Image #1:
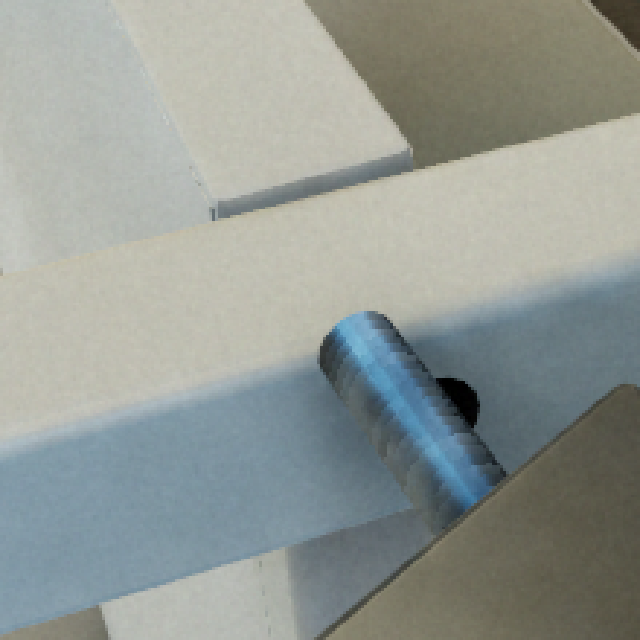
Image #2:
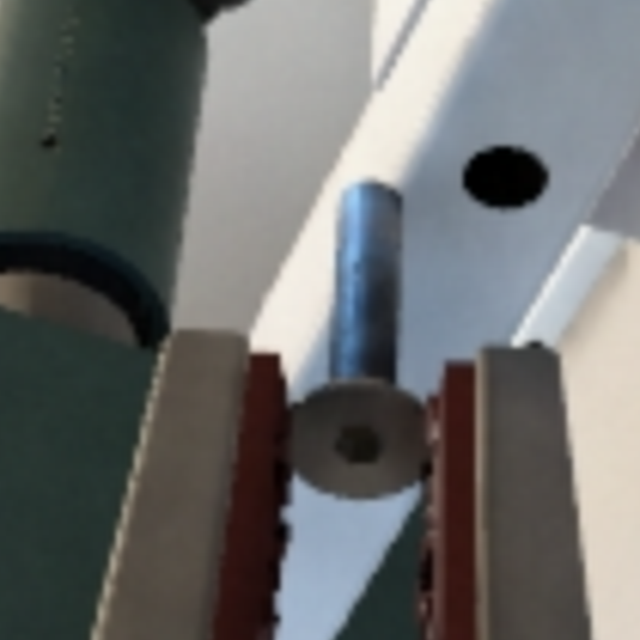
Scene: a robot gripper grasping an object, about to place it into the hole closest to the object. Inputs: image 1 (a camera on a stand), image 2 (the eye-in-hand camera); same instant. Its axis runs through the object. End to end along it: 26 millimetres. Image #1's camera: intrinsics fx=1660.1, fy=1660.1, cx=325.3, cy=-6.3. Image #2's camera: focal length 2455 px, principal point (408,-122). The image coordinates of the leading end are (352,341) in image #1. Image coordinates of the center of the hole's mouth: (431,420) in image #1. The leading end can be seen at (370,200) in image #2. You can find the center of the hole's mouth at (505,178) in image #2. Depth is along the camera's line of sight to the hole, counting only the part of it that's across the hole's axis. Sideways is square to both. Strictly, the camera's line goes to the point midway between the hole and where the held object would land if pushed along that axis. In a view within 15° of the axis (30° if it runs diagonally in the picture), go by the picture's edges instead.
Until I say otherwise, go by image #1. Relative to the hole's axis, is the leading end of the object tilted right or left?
left
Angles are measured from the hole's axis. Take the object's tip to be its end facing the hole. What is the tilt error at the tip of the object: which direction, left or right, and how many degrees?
Left, 4°
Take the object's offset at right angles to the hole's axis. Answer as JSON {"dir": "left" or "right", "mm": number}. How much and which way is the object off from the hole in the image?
{"dir": "left", "mm": 1.6}
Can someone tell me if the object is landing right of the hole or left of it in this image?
It's landing left of it.
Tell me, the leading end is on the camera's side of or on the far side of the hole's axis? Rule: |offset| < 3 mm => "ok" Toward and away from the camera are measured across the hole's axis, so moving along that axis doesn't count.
camera's side
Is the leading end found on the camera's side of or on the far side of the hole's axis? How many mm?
camera's side, 9.9 mm
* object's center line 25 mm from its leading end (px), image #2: (360,437)
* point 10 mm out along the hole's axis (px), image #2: (507,272)
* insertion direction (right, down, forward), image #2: [0.02, -0.57, 0.82]
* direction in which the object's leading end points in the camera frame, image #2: [0.02, -0.51, 0.86]
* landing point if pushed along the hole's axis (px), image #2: (371,189)
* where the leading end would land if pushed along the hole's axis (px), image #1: (346,328)
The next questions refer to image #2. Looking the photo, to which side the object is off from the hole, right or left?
Left
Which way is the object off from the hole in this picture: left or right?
left
